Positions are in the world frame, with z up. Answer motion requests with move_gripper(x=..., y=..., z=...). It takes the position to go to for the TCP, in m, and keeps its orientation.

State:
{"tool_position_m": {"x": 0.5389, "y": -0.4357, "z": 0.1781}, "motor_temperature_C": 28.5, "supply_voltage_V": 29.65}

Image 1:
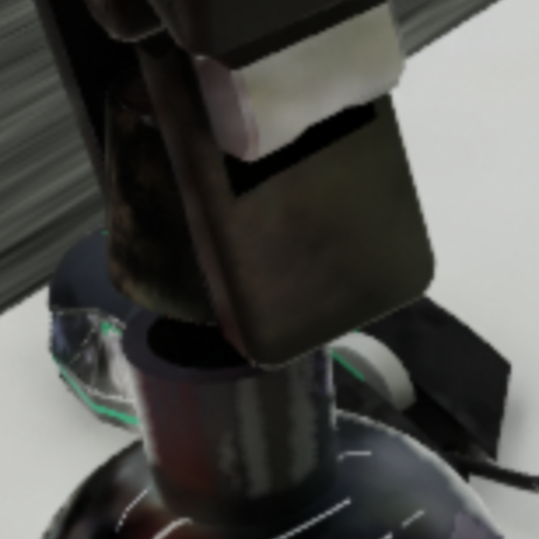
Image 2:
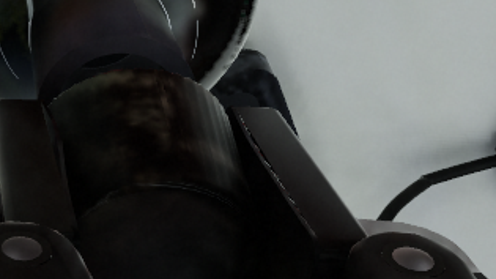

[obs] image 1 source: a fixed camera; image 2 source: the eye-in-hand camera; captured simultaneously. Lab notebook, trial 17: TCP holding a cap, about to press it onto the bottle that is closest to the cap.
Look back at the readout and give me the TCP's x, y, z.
{"x": 0.5389, "y": -0.4357, "z": 0.1781}

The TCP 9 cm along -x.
move_gripper(x=0.4489, y=-0.4357, z=0.1781)

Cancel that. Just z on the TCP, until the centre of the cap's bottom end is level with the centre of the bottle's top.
move_gripper(x=0.5389, y=-0.4357, z=0.1726)
